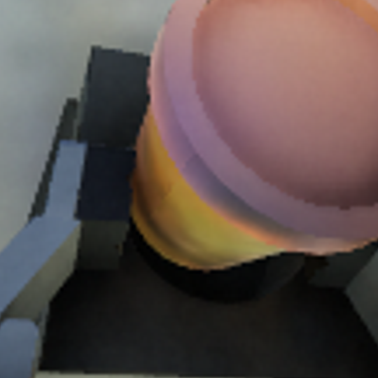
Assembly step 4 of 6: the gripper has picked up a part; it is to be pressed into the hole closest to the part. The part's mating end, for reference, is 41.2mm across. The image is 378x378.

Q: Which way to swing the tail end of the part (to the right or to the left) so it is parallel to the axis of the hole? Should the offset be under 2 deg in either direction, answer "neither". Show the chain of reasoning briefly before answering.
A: Leading end at (202, 187)
50 mm back along its center line: (304, 85)
If it were straight, that would be at (286, 76)
The difference has a component of 17.3 px to the right
At about 5.92 px/mm, that's 17.3 / 5.92 = 2.9 mm
Its tail end leans asin(2.9 / 50) = 3° that way, so its leading end points to the left
Final answer: Left

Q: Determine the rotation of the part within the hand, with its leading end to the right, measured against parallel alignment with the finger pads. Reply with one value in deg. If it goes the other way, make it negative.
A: -7

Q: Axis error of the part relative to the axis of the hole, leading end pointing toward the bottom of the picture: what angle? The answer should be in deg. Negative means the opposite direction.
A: -1

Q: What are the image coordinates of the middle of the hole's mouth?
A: (223, 190)

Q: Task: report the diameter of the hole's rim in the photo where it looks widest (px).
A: 213

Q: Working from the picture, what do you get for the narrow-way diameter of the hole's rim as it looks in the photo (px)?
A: 191

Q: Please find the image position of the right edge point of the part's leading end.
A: (274, 197)

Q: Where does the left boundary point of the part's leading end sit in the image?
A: (125, 176)

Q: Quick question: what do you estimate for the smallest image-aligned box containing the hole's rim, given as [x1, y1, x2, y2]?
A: [119, 97, 319, 302]

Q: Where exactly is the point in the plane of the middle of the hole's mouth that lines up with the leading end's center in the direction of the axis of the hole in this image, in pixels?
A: (201, 189)
